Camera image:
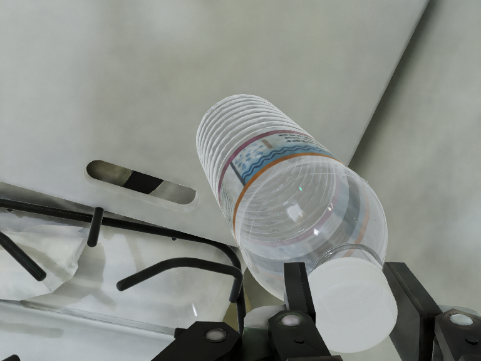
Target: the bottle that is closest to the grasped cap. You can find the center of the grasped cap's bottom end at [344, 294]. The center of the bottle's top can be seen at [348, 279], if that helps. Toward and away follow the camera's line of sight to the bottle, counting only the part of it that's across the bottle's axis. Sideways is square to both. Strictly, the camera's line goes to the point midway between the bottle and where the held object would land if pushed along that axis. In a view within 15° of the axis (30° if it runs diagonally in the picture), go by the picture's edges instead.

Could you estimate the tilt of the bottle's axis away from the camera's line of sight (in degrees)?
41°

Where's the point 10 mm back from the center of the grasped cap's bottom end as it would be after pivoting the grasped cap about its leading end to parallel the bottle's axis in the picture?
[357, 313]

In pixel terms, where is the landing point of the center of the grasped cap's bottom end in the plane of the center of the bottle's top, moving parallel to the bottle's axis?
[326, 269]

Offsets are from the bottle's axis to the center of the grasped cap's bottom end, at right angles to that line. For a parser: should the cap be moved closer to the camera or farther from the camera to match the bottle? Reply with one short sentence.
It should be moved farther from the camera.

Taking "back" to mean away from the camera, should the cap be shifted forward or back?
back

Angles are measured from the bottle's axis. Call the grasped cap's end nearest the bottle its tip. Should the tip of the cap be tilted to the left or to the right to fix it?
The tip should be tilted to the left.

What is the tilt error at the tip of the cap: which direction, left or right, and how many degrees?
Right, 11°
